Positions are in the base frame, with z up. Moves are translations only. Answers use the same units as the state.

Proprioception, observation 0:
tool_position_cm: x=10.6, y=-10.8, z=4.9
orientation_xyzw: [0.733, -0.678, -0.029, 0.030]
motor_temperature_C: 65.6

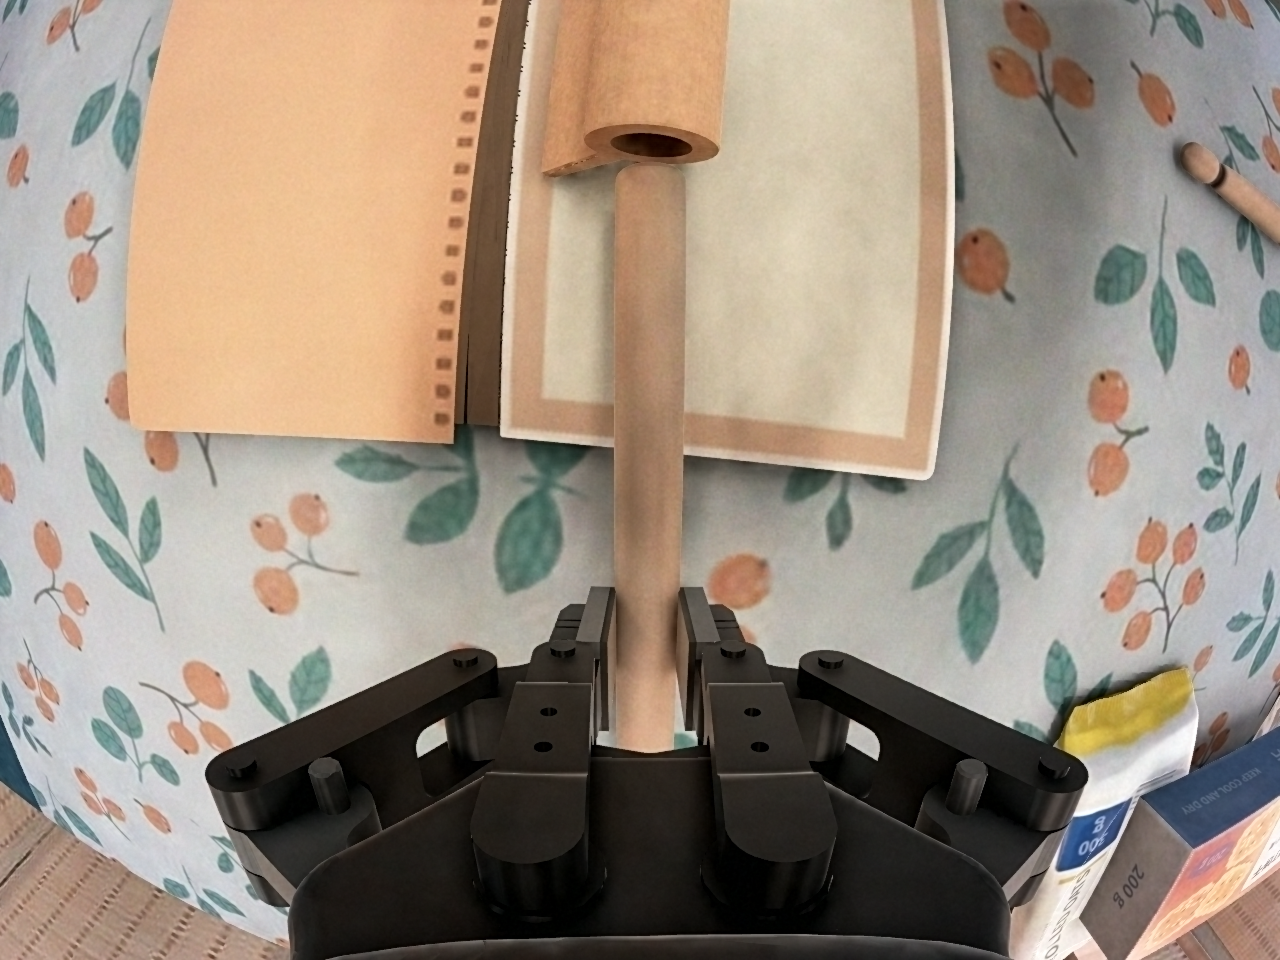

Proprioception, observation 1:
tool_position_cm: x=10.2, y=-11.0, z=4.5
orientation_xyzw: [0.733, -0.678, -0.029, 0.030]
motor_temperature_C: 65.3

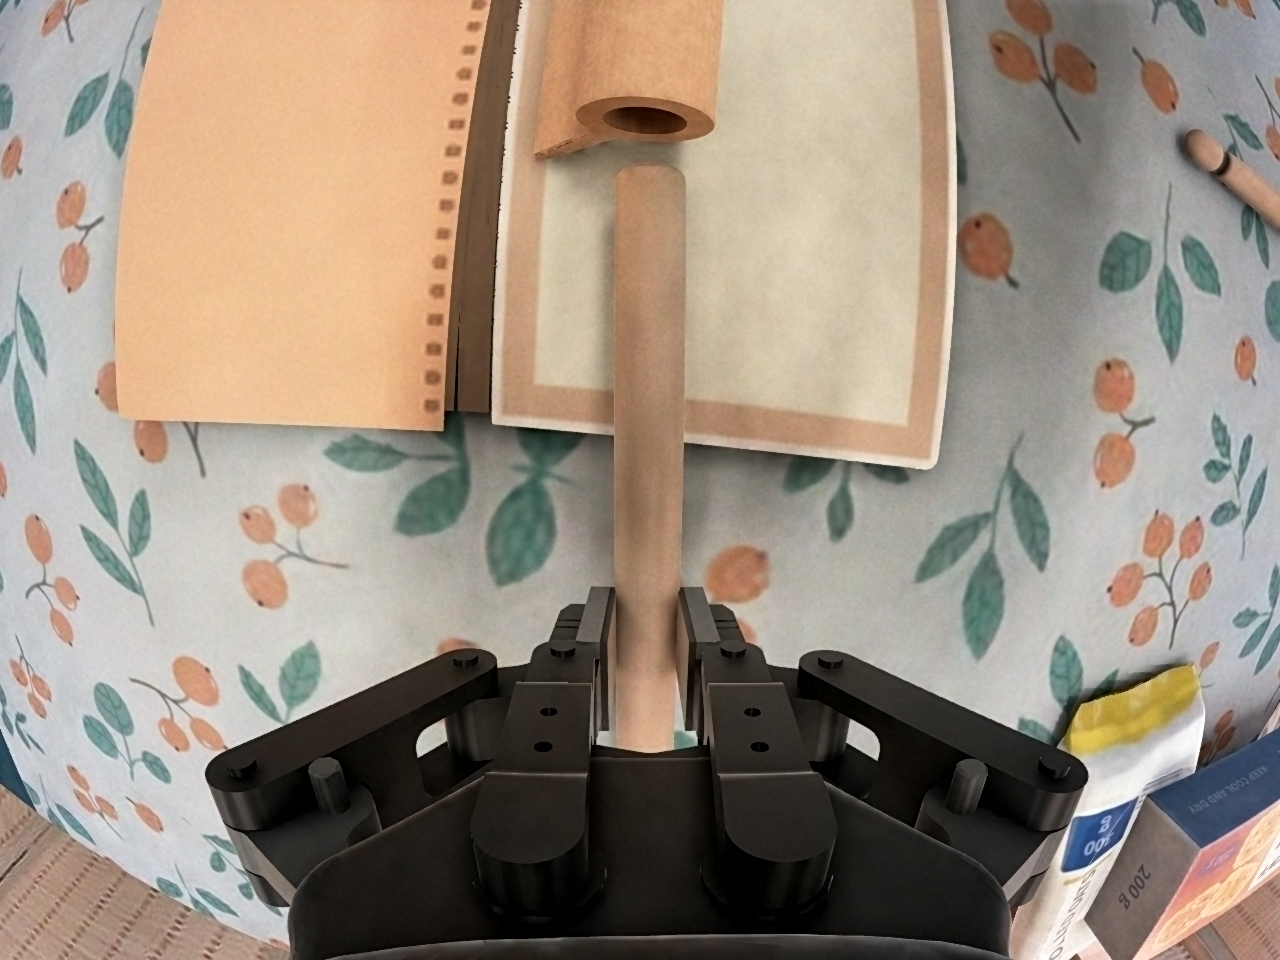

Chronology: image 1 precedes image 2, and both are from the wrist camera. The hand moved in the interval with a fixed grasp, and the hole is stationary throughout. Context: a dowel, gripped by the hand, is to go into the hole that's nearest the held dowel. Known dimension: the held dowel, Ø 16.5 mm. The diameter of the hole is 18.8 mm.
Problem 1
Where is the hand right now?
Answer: x=10.2, y=-11.0, z=4.5

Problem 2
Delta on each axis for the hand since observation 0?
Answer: x=-0.4, y=-0.2, z=-0.4

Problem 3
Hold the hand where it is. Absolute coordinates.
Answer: x=10.2, y=-11.0, z=4.5
